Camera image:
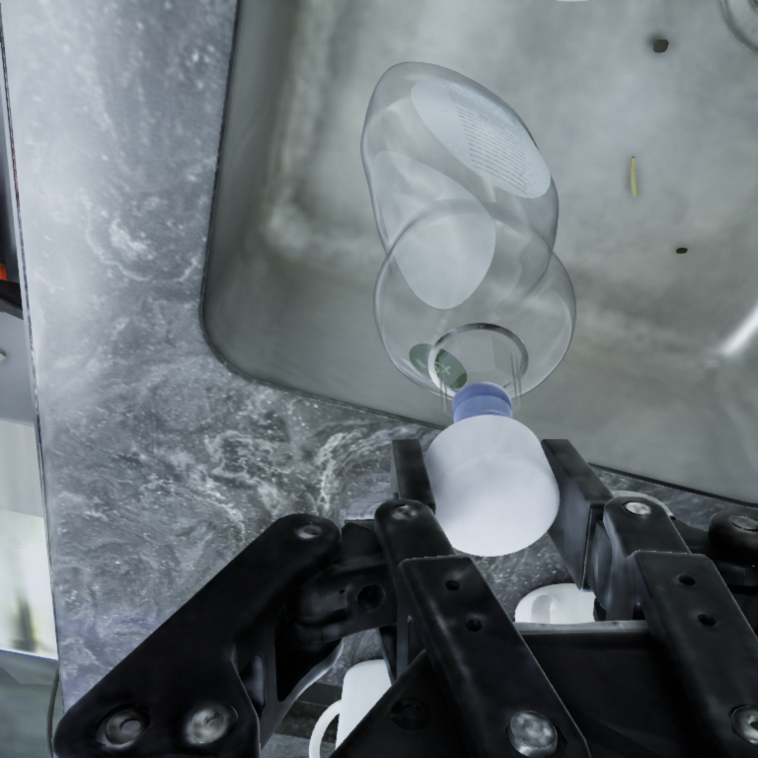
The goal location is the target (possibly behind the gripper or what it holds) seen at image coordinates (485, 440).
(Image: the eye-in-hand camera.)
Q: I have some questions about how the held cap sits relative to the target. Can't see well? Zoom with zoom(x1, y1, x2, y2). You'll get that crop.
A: zoom(360, 330, 600, 570)
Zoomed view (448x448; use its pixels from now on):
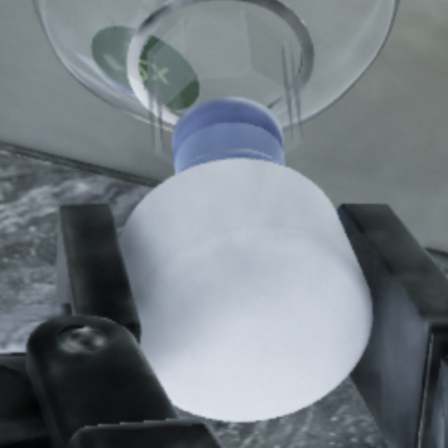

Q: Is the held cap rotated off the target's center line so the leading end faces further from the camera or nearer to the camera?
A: Further

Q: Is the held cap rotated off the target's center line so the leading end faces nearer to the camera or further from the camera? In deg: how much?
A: Further, 13°

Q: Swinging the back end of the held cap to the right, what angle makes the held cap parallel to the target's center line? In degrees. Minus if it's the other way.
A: -7

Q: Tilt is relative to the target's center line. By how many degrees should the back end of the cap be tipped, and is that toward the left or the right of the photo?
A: 7°, toward the left.

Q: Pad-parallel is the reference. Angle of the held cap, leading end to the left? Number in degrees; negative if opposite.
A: 0

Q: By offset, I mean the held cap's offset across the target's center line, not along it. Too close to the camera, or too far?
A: Too close.

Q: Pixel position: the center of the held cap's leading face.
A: [229, 254]

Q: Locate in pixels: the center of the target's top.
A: [233, 205]

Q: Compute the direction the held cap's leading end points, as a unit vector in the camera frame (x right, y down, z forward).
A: [-0.03, -0.46, 0.89]

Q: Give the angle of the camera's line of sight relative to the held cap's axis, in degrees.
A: 37°

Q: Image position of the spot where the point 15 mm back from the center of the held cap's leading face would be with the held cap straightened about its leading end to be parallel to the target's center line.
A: [236, 340]

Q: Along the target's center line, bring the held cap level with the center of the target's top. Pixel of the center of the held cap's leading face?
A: [223, 188]
